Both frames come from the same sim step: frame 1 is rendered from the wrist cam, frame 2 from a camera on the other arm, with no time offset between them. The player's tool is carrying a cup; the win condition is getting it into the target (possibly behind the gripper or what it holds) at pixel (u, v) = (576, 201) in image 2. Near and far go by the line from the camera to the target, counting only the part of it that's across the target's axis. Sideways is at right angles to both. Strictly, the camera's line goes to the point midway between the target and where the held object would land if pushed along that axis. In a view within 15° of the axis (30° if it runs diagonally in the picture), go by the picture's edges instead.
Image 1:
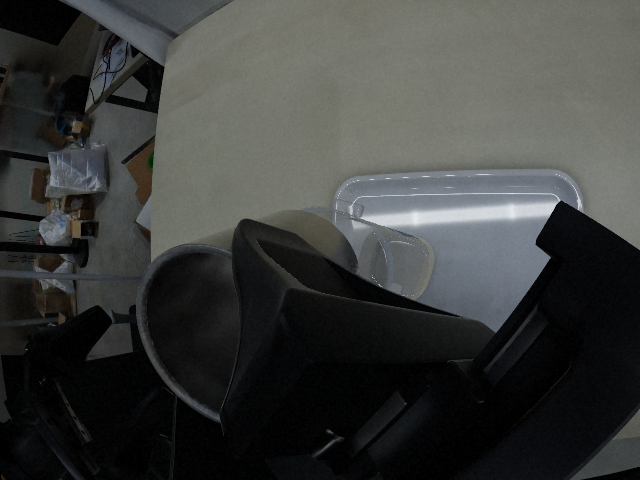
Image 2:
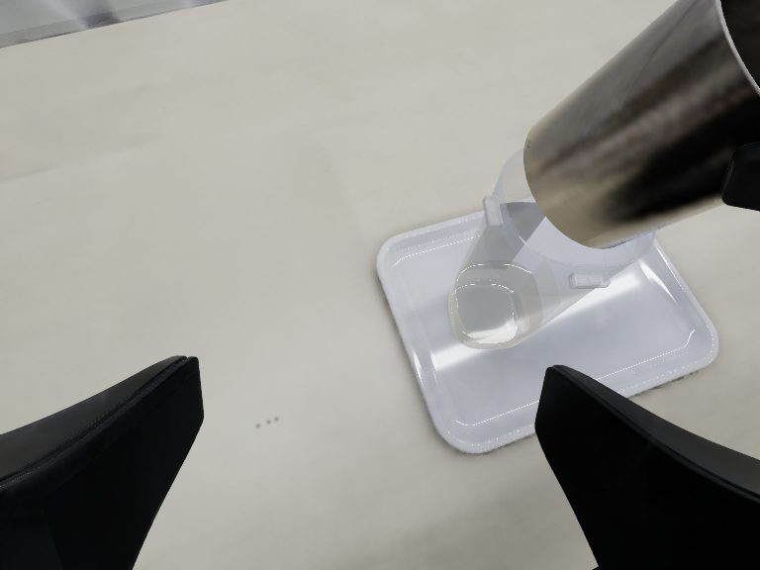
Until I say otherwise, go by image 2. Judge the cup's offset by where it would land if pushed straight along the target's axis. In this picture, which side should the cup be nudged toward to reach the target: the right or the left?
It should be nudged toward the right.

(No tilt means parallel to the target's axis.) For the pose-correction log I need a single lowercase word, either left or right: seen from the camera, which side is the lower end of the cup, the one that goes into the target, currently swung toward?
left

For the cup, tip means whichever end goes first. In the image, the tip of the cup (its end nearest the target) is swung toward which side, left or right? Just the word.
left

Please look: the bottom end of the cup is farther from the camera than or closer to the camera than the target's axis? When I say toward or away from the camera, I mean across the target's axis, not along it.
closer

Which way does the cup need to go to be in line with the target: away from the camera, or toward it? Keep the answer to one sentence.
It needs to go away from the camera.
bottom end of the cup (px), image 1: x=294, y=275
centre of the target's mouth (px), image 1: x=320, y=276
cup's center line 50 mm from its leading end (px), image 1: x=252, y=313
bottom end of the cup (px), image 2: x=584, y=178
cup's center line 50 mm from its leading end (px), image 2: x=694, y=112
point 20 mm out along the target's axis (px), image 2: x=596, y=176
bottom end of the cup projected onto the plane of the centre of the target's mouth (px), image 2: x=566, y=201
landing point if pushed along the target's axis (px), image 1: x=313, y=273

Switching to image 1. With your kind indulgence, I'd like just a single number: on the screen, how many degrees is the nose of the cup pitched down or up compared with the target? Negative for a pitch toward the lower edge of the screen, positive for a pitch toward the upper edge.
+16°
